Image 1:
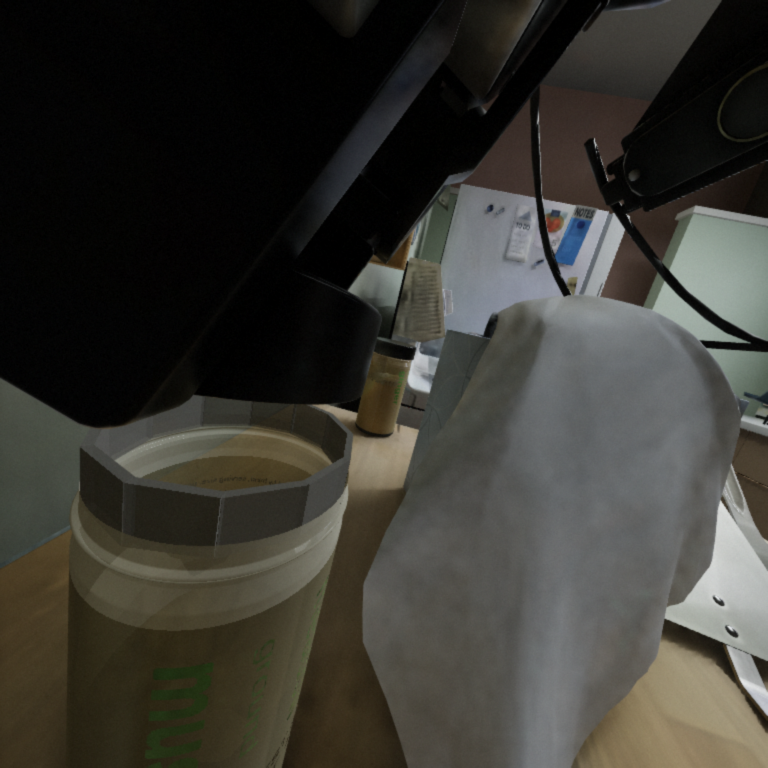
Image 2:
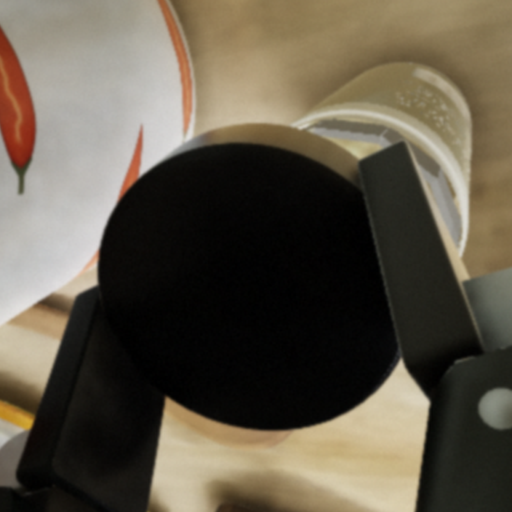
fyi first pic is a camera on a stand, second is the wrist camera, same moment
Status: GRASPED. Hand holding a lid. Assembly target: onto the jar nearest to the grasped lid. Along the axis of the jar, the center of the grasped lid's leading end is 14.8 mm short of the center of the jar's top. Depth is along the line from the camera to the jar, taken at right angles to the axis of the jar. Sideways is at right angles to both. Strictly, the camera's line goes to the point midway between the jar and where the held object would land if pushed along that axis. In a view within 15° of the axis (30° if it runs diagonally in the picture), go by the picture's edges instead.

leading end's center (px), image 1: (207, 353)
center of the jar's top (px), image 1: (243, 425)
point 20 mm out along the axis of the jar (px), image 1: (256, 323)
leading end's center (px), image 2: (258, 268)
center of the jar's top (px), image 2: (329, 245)
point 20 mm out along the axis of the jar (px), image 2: (300, 290)
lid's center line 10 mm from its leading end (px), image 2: (244, 294)
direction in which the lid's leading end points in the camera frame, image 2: [0.31, -0.41, 0.86]
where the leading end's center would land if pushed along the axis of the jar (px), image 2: (283, 239)
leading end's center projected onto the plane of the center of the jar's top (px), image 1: (199, 438)
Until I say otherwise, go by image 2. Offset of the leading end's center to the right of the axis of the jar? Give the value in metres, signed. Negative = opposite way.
-0.0090
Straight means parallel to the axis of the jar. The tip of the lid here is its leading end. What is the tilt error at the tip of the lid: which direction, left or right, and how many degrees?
Left, 7°
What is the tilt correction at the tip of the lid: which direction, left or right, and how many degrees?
Right, 7°
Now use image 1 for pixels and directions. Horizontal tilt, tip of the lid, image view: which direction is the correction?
Right
